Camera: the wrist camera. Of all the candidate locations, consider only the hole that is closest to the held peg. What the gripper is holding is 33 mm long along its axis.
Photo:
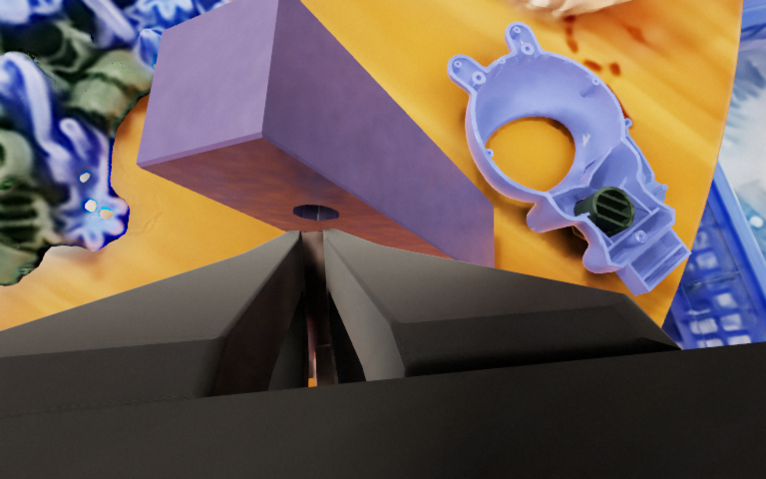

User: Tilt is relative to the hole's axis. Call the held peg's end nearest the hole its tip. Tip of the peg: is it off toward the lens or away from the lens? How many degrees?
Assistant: Toward the lens, 18°
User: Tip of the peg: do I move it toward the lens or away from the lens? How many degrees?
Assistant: Away from the lens, 18°
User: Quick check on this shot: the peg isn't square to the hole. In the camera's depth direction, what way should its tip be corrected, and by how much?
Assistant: Away from the camera, 18°
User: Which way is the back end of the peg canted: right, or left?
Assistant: It's canted right.
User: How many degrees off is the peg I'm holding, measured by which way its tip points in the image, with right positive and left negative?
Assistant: -9°
